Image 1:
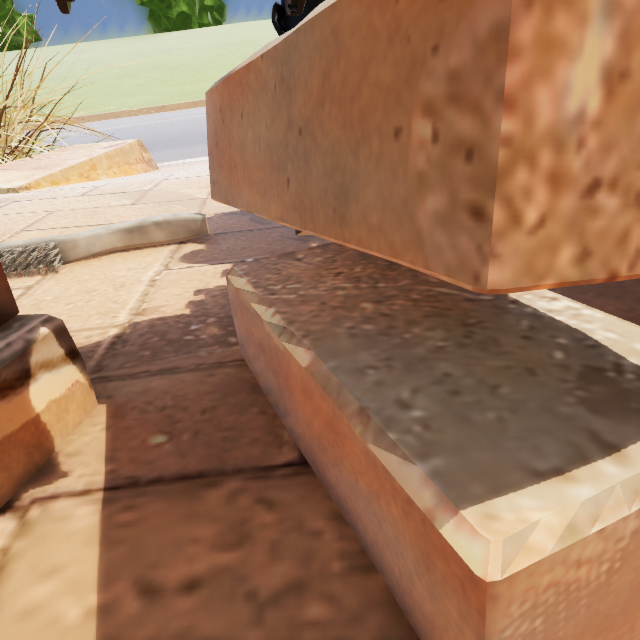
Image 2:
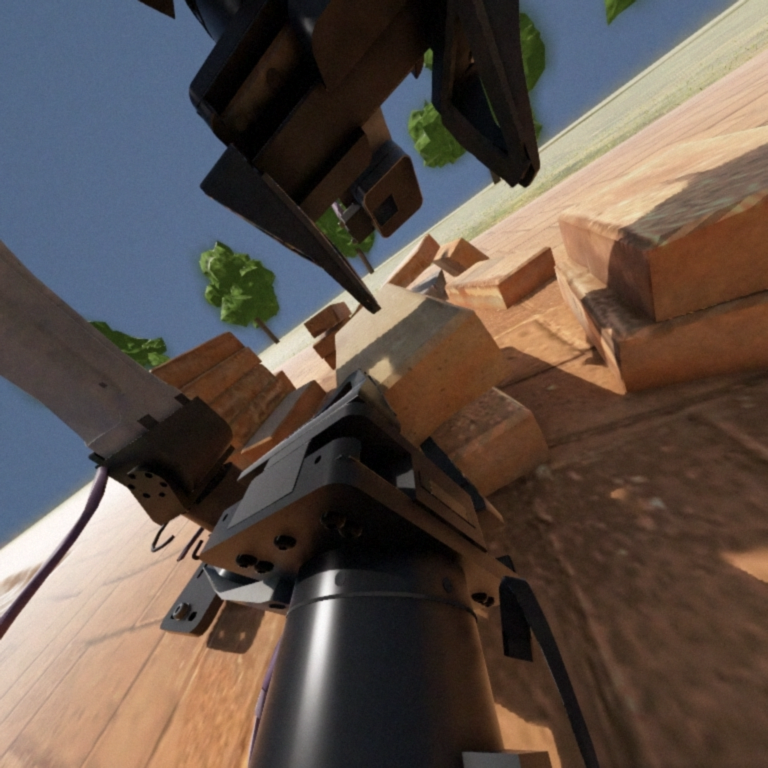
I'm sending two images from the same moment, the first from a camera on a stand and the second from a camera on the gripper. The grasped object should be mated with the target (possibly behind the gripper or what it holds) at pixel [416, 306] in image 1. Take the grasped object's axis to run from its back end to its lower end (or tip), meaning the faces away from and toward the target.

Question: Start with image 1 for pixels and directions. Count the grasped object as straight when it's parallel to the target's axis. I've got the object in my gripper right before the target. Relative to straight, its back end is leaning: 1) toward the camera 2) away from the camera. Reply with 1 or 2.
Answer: 2

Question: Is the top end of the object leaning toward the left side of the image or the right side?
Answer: Right side

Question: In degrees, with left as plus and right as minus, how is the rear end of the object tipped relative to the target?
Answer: -5°

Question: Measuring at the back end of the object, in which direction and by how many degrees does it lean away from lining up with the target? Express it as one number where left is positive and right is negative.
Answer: -5°
